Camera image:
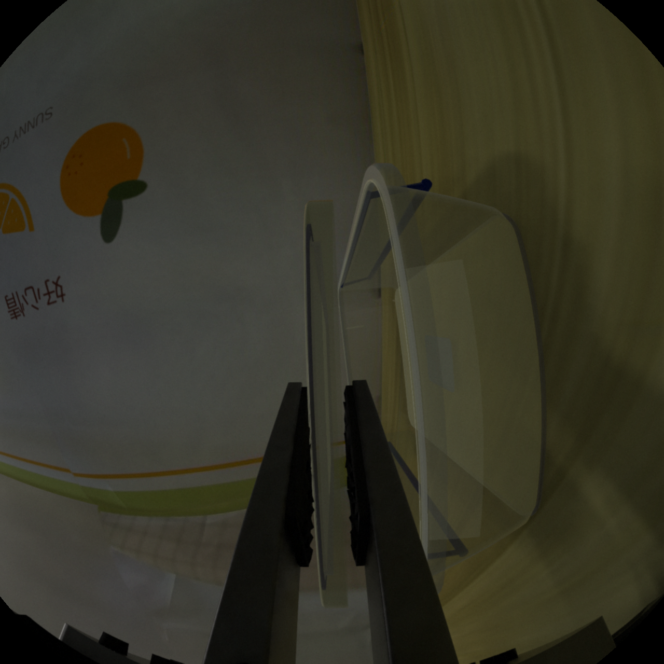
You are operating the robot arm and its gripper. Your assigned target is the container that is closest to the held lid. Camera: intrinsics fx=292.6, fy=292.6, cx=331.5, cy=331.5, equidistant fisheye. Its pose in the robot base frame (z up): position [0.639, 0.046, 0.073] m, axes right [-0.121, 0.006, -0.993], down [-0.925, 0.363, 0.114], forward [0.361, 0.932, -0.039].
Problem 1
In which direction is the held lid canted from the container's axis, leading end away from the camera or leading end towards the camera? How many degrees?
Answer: Towards, 1°
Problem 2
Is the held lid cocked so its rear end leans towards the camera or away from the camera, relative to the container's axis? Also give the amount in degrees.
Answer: Away, 1°
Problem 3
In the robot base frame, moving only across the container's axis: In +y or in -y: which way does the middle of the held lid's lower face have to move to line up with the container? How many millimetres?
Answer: Hard to tell from this view: somewhere between 10 mm -y and 1 mm +y. I'd look again from closer, or from another side.
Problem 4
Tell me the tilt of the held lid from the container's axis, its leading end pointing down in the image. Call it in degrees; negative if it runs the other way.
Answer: 5
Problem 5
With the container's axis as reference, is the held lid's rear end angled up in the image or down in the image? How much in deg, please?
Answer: Up, 5°
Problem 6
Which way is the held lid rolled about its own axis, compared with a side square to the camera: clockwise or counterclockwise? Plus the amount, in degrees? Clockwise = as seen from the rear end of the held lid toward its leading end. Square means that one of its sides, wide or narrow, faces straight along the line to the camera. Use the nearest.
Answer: Clockwise, 5°
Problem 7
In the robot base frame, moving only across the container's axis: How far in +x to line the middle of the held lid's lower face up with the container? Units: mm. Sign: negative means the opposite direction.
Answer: 15
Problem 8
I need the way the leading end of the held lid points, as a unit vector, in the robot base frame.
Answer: [-0.09, -0.01, -1.00]
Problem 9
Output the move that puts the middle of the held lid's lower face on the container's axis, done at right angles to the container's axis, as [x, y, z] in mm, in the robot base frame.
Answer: [15.1, -1.9, 0.0]
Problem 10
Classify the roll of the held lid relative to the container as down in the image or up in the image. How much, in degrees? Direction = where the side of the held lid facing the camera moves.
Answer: Up, 5°
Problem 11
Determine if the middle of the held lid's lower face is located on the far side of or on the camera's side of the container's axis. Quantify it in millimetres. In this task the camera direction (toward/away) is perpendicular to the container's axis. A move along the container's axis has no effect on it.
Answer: Hard to tell from this view: probably between 6 mm to the camera's side and 14 mm to the far side. A closer look or another angle would help.
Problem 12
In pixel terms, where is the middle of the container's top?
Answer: [360, 374]
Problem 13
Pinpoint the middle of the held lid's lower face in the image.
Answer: [338, 403]
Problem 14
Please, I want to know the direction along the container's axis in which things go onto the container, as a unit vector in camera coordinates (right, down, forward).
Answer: [0.99, -0.11, 0.04]
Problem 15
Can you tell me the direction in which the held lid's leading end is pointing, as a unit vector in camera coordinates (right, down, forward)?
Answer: [1.00, -0.04, 0.00]
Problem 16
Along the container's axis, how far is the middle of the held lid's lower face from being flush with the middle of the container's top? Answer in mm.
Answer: 15 mm
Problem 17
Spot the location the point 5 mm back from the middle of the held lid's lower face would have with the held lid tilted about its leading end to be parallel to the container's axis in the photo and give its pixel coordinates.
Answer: [329, 404]
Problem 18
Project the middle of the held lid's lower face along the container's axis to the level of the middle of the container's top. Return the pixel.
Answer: [364, 400]
